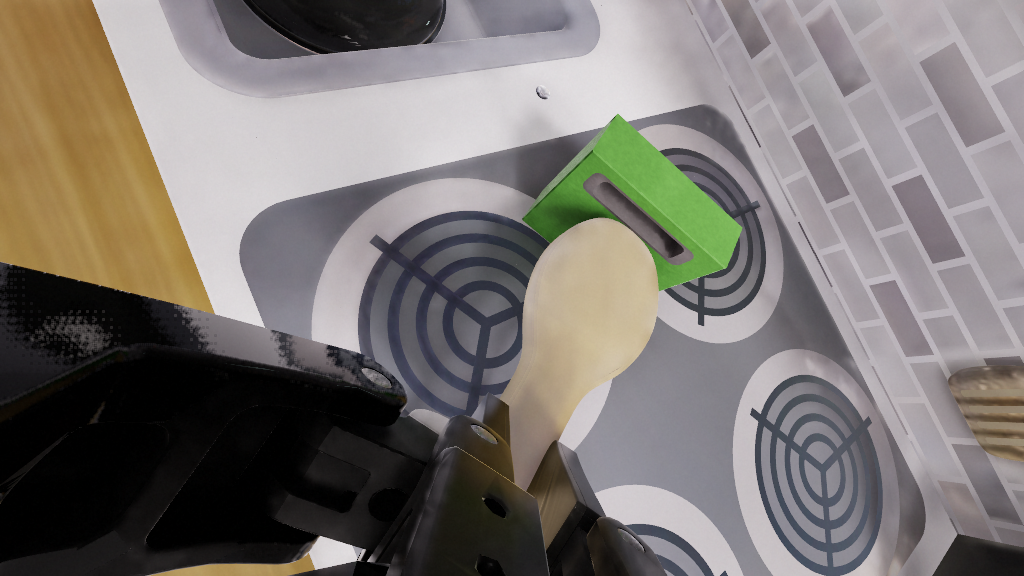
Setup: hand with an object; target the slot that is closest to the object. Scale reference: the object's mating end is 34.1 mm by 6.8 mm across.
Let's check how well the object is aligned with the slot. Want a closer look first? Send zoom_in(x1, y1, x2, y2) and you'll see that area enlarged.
zoom_in(440, 130, 870, 560)
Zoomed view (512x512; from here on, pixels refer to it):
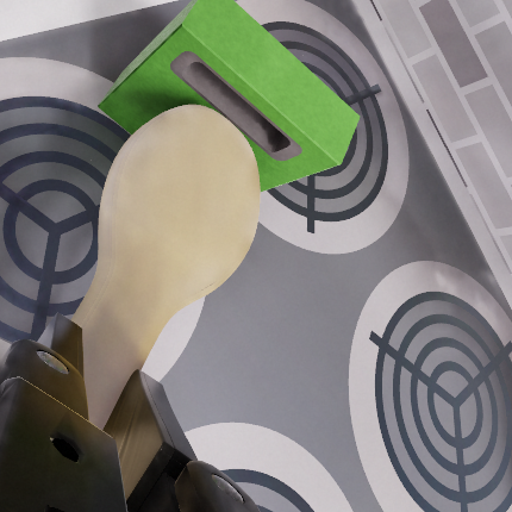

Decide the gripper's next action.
Move the object 6.6 mm toward the camera. Then push it straight in.

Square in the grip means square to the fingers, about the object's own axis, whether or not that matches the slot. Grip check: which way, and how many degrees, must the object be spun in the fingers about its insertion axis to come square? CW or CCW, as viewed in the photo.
CCW 12°

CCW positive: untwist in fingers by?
+12°
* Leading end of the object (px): (225, 122)
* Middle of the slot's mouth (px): (235, 108)
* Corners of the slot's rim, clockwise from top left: (178, 73), (196, 58), (294, 144), (271, 154)
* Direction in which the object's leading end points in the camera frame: [0.51, -0.77, 0.40]
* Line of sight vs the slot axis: 49°

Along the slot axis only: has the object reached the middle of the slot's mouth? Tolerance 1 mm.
Yes
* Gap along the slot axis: 0.6 mm
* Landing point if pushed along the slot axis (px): (226, 121)
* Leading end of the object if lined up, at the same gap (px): (235, 110)
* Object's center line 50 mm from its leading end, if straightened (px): (147, 263)
